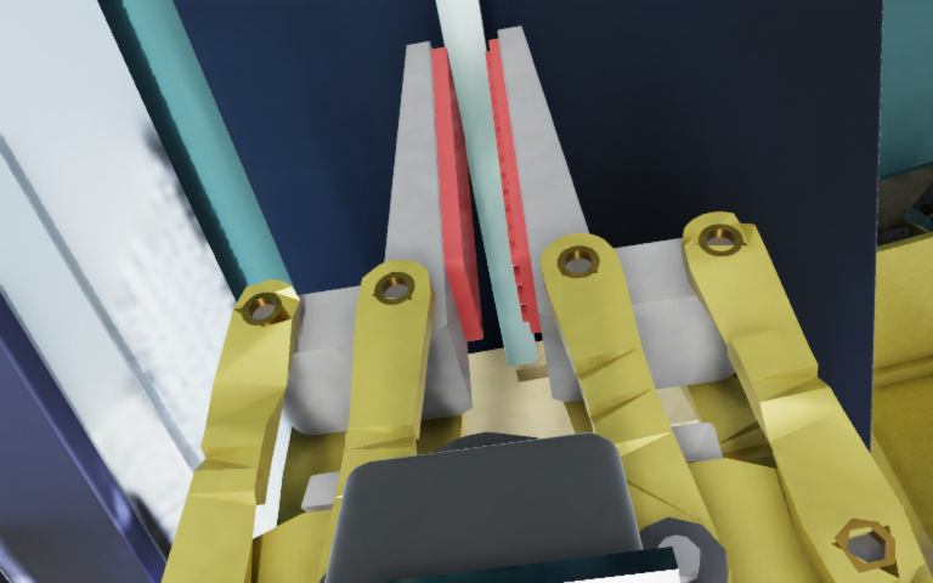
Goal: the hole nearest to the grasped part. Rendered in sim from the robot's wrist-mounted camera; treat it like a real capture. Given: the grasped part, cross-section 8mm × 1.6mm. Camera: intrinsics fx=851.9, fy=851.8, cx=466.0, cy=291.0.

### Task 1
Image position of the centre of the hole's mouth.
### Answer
[534, 373]
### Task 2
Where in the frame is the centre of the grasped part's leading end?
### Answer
[523, 362]
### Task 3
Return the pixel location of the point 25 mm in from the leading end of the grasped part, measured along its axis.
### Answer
[509, 290]
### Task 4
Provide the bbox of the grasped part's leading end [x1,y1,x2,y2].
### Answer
[507, 358, 538, 366]
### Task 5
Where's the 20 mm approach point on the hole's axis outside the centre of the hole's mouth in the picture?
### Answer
[521, 332]
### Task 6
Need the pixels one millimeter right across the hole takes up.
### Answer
3.7
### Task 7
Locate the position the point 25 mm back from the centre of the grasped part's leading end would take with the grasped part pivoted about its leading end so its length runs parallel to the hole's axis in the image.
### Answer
[504, 307]
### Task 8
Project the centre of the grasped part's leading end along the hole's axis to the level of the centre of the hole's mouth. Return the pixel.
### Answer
[530, 384]
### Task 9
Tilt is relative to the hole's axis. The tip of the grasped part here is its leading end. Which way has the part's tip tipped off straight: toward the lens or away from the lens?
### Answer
Toward the lens, by 11°.
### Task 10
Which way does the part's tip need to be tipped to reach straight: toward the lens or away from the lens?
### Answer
Away from the lens, by 11°.
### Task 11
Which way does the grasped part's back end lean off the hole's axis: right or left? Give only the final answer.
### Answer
Right
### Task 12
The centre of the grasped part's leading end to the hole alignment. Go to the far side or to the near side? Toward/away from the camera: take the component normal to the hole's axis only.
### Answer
Far side
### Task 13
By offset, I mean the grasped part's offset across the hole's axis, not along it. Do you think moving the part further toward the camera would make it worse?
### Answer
Yes
